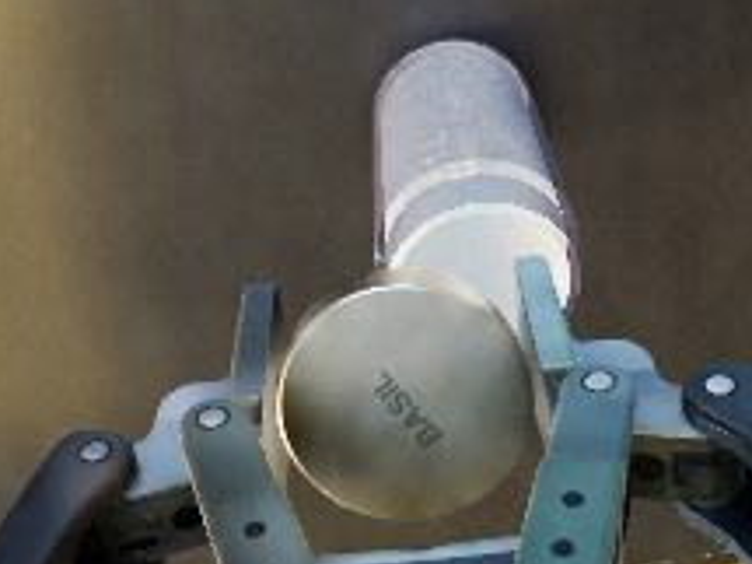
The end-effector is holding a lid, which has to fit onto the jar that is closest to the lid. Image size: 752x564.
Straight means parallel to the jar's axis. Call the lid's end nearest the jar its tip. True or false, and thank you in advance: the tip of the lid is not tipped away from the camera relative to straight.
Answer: False

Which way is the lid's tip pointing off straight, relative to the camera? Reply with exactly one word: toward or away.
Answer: away

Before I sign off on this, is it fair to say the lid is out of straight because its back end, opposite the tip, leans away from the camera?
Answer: No

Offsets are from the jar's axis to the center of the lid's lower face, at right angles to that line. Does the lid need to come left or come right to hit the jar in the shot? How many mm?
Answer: Right, 17.3 mm

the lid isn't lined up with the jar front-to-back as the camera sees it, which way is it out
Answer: back, away from the camera
